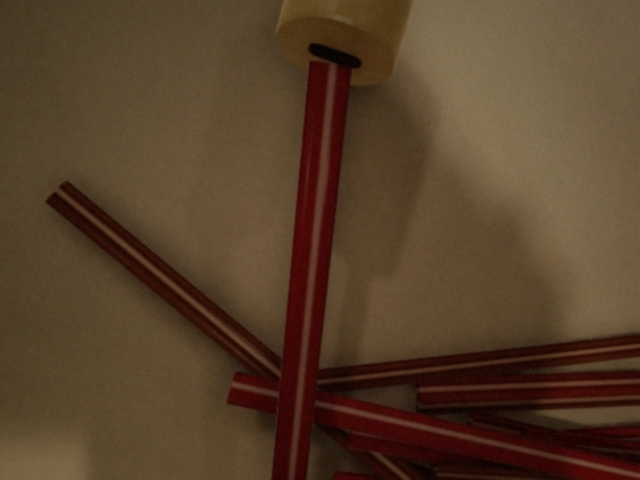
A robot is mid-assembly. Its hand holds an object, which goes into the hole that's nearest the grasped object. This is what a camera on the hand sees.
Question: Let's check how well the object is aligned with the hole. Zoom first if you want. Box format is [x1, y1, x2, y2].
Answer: [130, 0, 490, 360]
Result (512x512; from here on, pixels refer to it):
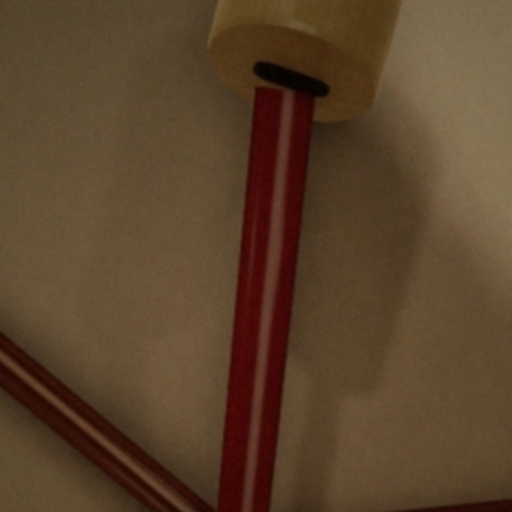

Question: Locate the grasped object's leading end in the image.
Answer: (284, 92)

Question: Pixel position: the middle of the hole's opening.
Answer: (291, 80)

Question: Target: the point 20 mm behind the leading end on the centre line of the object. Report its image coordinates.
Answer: (264, 296)

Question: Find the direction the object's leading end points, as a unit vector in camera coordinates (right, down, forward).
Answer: [0.10, -0.98, -0.17]

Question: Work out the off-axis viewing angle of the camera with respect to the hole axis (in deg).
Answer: 64

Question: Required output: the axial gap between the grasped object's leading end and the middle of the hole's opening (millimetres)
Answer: 3

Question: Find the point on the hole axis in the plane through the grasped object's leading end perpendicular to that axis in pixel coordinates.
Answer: (283, 108)

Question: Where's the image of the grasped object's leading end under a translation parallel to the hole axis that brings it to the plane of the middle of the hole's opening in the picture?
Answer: (293, 61)

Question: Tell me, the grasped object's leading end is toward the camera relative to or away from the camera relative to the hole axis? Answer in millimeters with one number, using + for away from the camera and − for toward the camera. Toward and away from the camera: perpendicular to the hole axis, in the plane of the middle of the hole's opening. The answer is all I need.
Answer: -4

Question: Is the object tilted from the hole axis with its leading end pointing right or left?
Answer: left

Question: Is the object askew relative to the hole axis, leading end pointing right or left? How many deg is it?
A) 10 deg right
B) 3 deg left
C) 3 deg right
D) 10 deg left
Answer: D

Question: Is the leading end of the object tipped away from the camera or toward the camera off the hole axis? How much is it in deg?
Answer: 8 deg toward

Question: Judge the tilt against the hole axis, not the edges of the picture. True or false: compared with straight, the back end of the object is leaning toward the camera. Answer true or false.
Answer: false
